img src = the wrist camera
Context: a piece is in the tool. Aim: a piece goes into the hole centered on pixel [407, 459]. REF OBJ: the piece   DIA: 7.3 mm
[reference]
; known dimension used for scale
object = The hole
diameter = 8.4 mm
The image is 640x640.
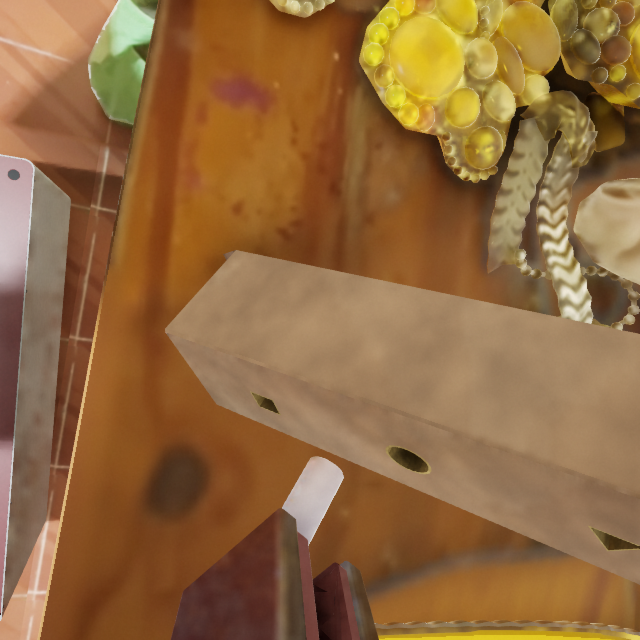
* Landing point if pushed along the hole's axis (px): (348, 429)
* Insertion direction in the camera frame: [0.48, -0.71, 0.51]
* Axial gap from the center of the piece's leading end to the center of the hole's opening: 8.4 mm
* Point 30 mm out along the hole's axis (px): (335, 621)
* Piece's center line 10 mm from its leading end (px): (301, 514)
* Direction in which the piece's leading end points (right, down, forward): [0.49, -0.71, 0.51]
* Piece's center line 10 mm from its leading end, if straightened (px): (301, 514)
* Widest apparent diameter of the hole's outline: 45 px
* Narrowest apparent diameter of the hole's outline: 16 px
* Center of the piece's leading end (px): (328, 465)
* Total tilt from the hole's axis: 0°
